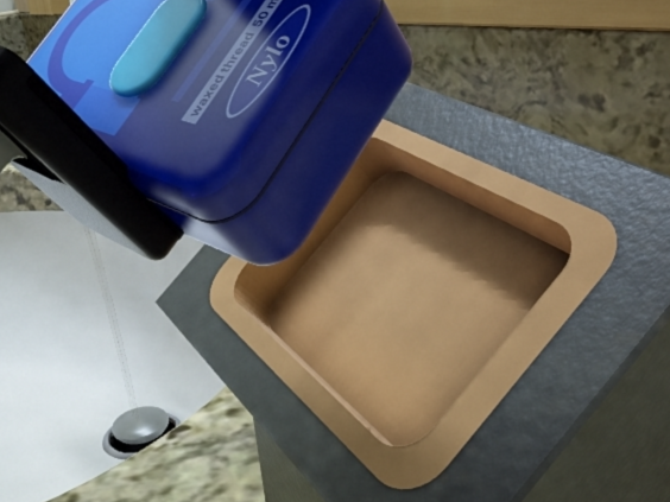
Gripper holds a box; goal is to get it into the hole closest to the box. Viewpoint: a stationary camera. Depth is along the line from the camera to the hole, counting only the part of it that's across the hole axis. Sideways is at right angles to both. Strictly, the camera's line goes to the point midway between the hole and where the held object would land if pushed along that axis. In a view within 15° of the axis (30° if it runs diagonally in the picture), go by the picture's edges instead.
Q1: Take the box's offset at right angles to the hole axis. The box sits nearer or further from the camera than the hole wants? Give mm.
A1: Further, 6.7 mm.
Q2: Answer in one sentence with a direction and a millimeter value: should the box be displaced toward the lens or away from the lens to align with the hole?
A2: It should be displaced 6.7 mm toward the lens.
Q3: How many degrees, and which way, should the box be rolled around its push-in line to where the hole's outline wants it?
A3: 13° clockwise.
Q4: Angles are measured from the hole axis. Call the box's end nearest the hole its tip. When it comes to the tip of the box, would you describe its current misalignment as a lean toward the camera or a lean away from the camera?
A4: Away
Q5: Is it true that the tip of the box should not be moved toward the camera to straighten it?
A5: No
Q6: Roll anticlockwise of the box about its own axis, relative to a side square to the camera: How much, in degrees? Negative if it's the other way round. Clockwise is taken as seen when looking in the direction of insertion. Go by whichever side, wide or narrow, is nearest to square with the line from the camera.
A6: +22
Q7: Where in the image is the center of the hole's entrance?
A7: (378, 268)
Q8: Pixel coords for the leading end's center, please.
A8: (224, 124)
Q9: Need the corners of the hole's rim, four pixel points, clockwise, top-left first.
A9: (360, 129), (589, 237), (403, 464), (223, 290)
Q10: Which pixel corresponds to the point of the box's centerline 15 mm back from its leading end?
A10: (168, 60)
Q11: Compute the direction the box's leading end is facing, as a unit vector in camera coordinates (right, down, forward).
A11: [0.47, 0.51, 0.72]
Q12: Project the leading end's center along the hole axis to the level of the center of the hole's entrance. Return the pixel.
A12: (356, 253)
